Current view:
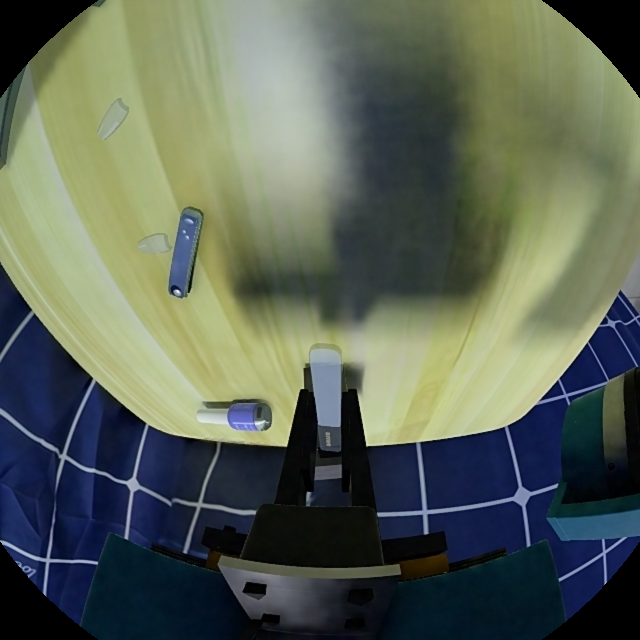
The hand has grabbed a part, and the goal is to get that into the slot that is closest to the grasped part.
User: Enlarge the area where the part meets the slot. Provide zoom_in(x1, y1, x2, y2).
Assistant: zoom_in(290, 390, 390, 490)
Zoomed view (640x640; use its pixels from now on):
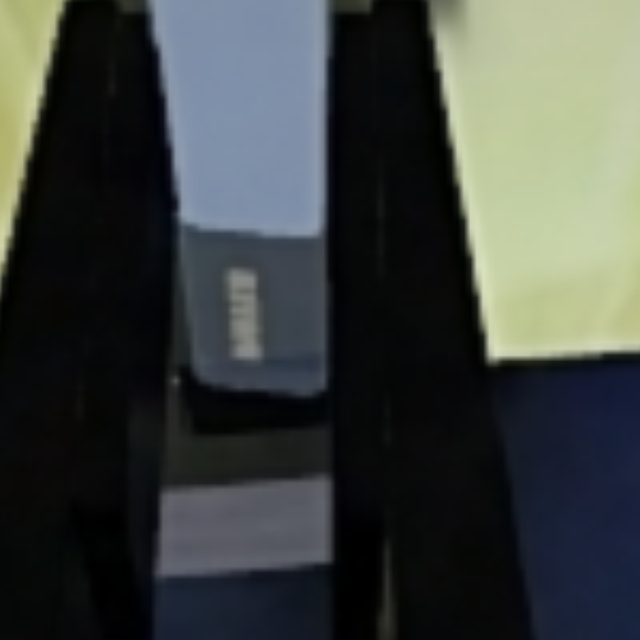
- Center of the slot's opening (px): x=265, y=395
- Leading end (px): x=262, y=378
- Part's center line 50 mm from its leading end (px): x=246, y=99
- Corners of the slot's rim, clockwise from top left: x=175, y=366, x=349, y=350, x=357, y=422, x=180, y=438
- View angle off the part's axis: 25°
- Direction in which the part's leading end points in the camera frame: [0.05, 0.79, 0.61]
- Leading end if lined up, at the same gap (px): x=263, y=380
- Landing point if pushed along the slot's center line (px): x=264, y=393
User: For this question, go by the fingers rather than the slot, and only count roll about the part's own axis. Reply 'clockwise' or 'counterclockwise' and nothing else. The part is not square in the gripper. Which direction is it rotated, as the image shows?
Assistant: clockwise
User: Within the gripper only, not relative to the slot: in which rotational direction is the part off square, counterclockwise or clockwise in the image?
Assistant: Clockwise
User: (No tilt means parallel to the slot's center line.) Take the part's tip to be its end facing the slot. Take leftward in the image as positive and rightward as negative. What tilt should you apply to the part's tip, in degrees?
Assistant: -2°
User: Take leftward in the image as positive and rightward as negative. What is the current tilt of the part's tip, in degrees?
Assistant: 2°
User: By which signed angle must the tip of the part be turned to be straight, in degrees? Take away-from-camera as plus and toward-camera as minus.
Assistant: +7°
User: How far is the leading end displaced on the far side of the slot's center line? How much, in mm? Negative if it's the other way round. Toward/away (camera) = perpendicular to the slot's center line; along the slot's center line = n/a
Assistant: 0.2
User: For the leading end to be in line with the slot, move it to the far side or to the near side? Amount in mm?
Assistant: Near side, 0.2 mm
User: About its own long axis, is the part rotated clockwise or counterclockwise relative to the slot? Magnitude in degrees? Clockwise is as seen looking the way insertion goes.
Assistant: Clockwise, 12°
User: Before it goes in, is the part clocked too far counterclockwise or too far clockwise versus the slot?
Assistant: clockwise
